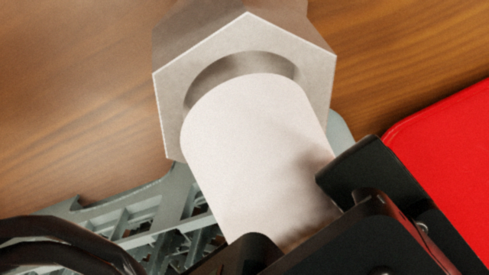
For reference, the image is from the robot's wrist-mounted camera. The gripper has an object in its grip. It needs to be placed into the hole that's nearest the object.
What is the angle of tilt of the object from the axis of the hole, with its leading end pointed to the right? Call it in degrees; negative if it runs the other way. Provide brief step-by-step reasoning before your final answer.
Leading end at [246, 128]
50 mm back along its center line: [279, 196]
If it were straight, that would be at [266, 192]
The difference has a component of 11.3 px to the right
At about 2.11 px/mm, that's 11.3 / 2.11 = 5.4 mm
Its back end leans asin(5.4 / 50) = 6° that way, so its leading end points to the left
Final answer: -6
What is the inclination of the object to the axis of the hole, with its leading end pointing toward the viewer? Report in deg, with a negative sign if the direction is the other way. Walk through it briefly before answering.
If it were straight, the object would be seen about 38° from end-on
It's seen about 47° from end-on
Its back end leans 47 - 38 = 9° away from the viewer, so its leading end points toward the viewer
Final answer: +9
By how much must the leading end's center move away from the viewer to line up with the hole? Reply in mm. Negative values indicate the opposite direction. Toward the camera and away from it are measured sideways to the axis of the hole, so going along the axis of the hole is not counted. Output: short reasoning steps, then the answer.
Leading end at [246, 128], hole at [247, 109]
Gap along the axis ≈ 23.6 mm
Pushed straight in, it lands at [239, 106]
Its miss has a component of 6.4 px toward the viewer
Scale that way ≈ 1.33 px/mm
Offset = 6.4 / 1.33 = 4.8 mm
Final answer: +4.8
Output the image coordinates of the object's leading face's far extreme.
[258, 168]
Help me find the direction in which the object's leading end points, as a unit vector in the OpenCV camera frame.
[-0.32, -0.67, 0.67]
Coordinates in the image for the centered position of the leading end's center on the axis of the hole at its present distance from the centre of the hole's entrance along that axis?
[255, 132]
